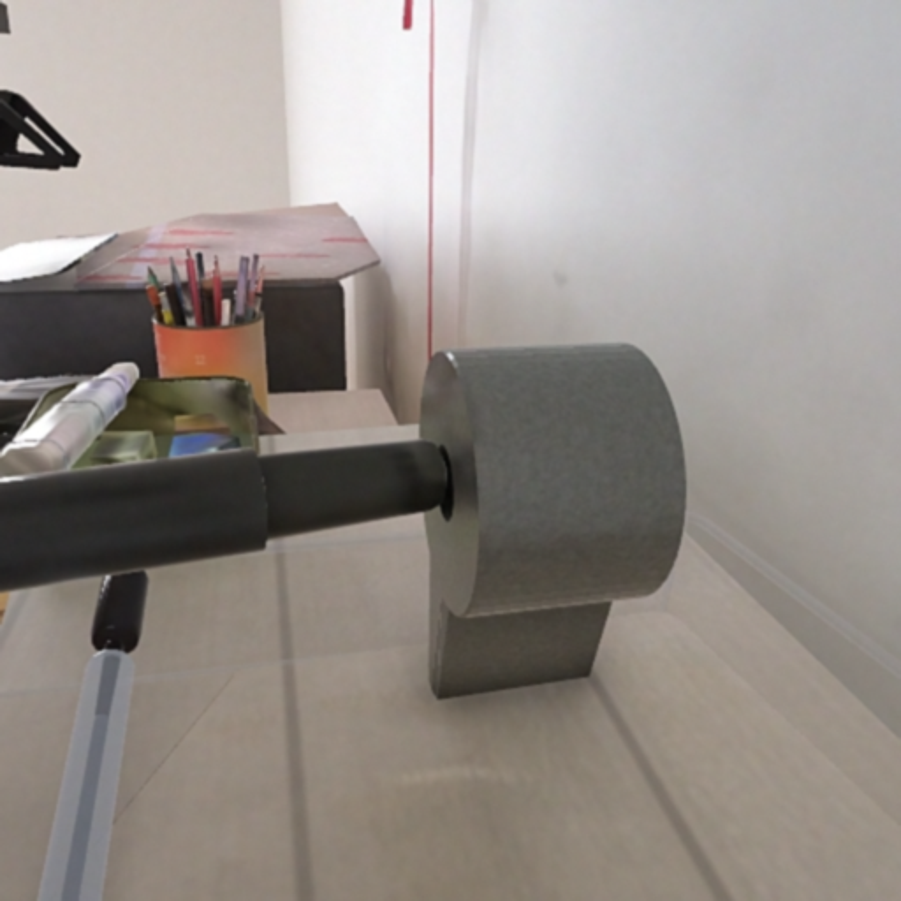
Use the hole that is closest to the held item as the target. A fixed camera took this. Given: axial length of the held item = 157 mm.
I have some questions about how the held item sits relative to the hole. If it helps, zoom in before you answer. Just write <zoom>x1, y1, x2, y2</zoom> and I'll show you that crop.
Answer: <zoom>70, 190, 500, 620</zoom>
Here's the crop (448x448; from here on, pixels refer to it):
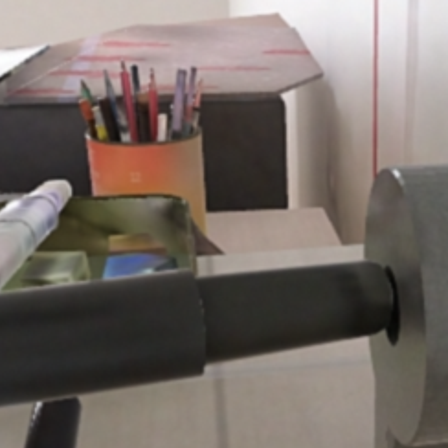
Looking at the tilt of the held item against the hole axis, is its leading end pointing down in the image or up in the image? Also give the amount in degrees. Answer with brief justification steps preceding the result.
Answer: Leading end at (384, 294)
50 mm back along its center line: (68, 339)
If it were straight, that would be at (70, 316)
The difference has a component of 22.1 px down in the image
At about 6.69 px/mm, that's 22.1 / 6.69 = 3.3 mm
Its tail end leans asin(3.3 / 50) = 4° that way, so its leading end points up in the image
=> Up, 4°
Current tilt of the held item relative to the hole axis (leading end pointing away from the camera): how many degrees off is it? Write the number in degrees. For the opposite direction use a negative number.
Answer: 12
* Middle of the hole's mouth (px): (390, 305)
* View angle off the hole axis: 78°
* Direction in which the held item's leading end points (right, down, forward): [0.90, -0.12, 0.42]
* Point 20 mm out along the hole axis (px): (273, 314)
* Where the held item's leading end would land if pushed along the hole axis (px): (393, 294)
